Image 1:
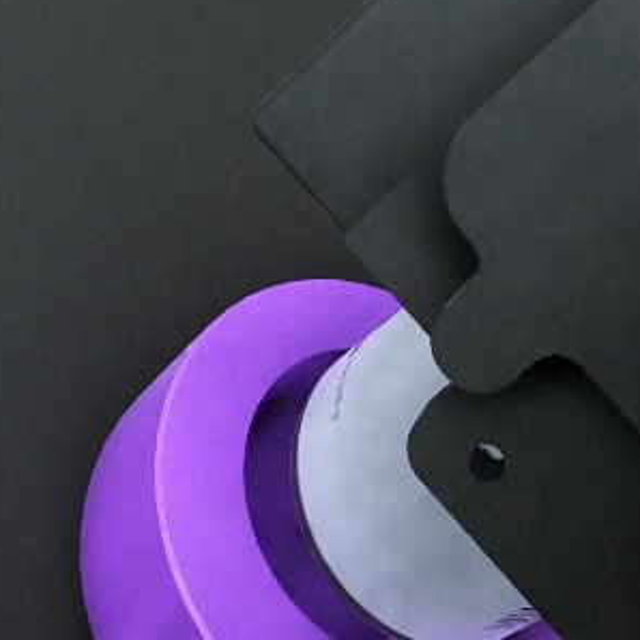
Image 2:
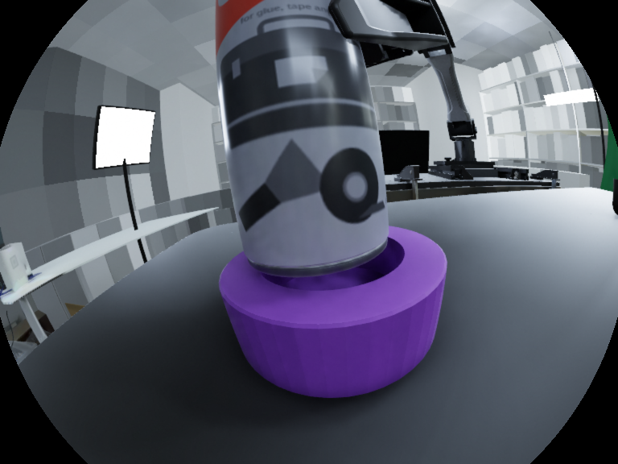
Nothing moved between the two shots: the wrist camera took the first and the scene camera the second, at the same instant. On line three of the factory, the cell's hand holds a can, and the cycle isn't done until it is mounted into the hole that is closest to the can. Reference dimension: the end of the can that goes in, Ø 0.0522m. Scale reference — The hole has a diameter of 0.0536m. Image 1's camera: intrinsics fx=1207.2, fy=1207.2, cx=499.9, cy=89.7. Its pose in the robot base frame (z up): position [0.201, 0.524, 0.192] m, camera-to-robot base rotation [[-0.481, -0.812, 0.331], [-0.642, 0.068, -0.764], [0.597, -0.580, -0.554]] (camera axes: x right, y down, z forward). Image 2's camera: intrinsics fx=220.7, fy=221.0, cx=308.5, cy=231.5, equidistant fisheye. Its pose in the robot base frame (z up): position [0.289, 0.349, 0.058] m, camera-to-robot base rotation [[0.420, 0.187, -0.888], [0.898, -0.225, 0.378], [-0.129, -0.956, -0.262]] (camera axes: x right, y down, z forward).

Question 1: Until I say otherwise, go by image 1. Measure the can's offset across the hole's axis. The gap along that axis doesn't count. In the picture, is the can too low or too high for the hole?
It's too low in the picture.
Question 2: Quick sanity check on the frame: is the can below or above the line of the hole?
Below
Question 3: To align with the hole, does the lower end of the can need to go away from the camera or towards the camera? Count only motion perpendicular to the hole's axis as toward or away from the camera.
towards
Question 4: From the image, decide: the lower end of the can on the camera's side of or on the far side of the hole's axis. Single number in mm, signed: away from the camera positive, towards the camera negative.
3.6
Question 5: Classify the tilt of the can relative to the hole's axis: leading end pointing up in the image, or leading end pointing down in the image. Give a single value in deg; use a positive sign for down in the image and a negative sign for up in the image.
-1
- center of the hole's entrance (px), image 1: x=386, y=493
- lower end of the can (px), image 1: x=420, y=493
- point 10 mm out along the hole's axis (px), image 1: x=420, y=469
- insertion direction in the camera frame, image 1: [-0.60, 0.58, 0.55]
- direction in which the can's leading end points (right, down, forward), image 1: [-0.61, 0.57, 0.55]
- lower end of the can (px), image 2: x=317, y=245
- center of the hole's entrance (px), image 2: x=330, y=252
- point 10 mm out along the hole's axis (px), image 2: x=327, y=226
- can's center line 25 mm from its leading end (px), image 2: x=306, y=177
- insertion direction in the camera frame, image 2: [0.13, 0.96, 0.26]
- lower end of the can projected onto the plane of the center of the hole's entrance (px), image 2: x=318, y=253
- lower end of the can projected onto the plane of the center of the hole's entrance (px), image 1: x=410, y=500
